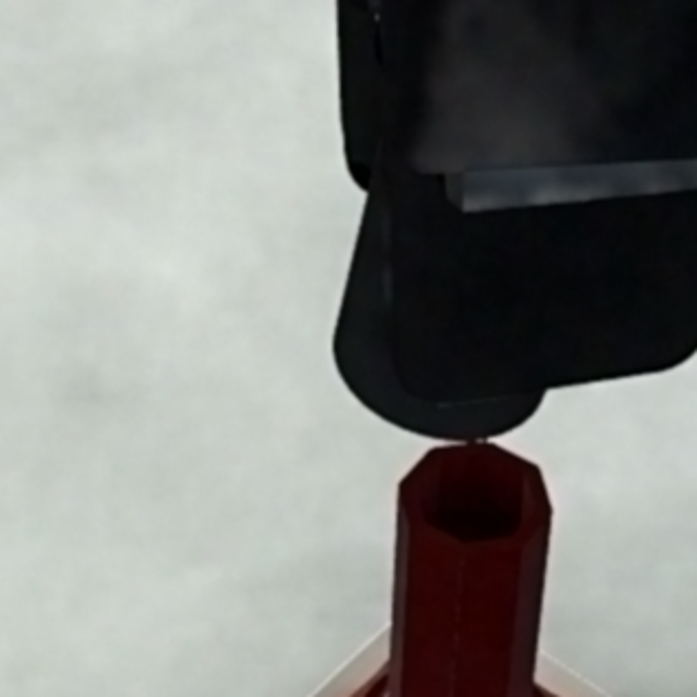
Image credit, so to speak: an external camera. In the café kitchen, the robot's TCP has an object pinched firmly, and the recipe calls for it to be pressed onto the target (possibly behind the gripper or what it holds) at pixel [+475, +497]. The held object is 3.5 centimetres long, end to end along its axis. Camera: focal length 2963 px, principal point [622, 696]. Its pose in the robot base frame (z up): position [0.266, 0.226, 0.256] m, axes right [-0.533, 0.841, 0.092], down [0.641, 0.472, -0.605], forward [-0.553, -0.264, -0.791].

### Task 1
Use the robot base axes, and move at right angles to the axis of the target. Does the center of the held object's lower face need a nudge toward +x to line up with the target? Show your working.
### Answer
Move to the right ≈ 3.5 mm, along [-0.52, 0.85, 0.00]
Move further from the camera ≈ 0.7 mm, along [-0.85, -0.52, 0.00]
x: 3.5 × -0.52 + 0.7 × -0.85 = -2.4 mm
So: No
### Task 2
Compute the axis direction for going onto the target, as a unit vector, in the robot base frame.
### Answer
[0.00, 0.00, -1.00]
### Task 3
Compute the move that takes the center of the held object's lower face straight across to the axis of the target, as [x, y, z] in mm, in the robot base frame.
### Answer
[-2.4, 2.6, 0.0]
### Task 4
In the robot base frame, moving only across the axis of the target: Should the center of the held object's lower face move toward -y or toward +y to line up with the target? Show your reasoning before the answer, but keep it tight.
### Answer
Move to the right ≈ 3.5 mm, along [-0.52, 0.85, 0.00]
Move further from the camera ≈ 0.7 mm, along [-0.85, -0.52, 0.00]
y: 3.5 × 0.85 + 0.7 × -0.52 = 2.6 mm
So: +y
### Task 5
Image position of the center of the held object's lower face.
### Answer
[440, 362]
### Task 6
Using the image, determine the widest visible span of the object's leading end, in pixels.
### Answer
221
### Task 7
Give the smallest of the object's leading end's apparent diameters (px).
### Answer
154
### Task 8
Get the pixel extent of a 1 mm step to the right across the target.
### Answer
12.4
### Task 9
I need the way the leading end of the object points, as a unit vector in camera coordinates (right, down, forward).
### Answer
[-0.24, 0.61, 0.76]
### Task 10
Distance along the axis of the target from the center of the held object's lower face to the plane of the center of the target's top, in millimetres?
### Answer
16.1 mm
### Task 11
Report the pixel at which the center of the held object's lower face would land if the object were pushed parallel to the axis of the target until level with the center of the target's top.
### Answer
[431, 500]
